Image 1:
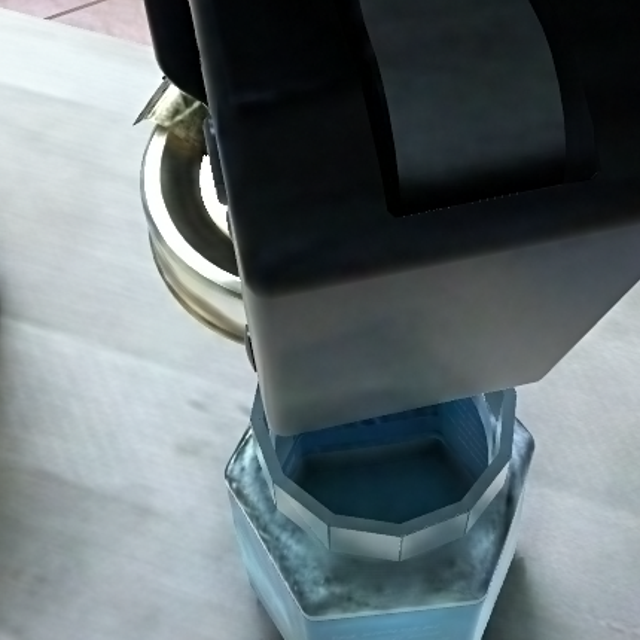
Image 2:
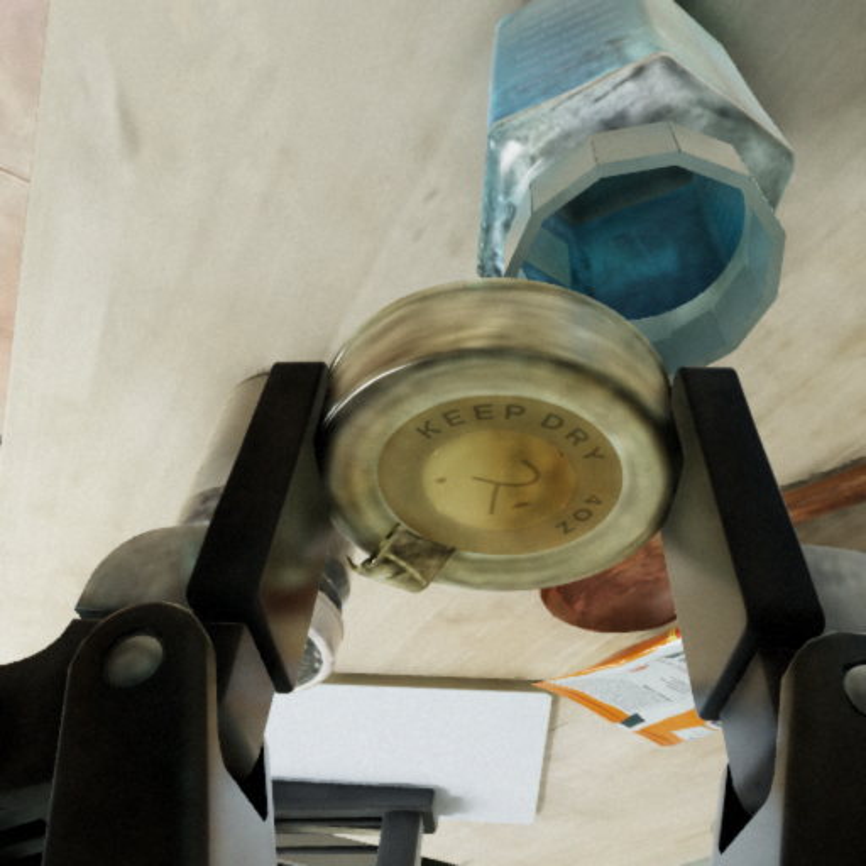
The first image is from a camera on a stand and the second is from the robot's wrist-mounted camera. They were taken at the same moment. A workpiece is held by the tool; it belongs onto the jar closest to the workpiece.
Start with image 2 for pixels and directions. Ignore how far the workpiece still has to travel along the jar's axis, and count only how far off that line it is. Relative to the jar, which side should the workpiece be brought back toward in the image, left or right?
Right
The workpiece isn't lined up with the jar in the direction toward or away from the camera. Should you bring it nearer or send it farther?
Nearer
